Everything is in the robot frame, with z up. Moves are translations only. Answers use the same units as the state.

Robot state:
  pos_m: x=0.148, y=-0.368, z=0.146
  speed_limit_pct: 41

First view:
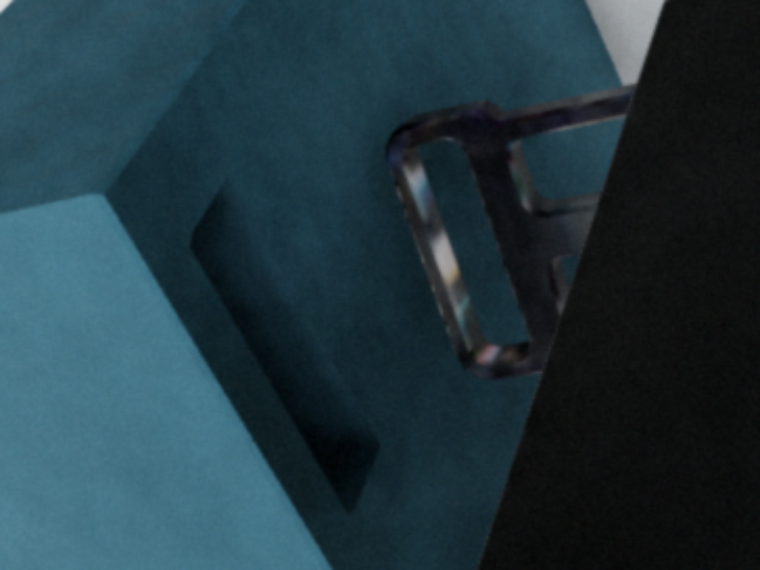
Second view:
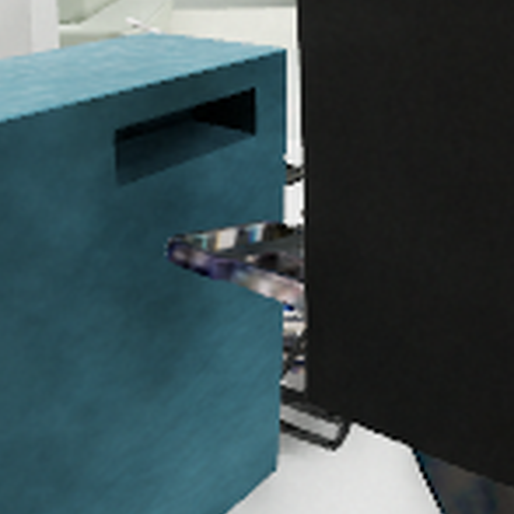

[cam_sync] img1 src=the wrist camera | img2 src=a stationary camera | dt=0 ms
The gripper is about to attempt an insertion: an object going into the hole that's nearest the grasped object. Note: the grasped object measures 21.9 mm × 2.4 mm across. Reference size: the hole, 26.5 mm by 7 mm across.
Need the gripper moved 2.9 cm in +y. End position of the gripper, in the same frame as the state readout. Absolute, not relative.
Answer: x=0.148, y=-0.339, z=0.146
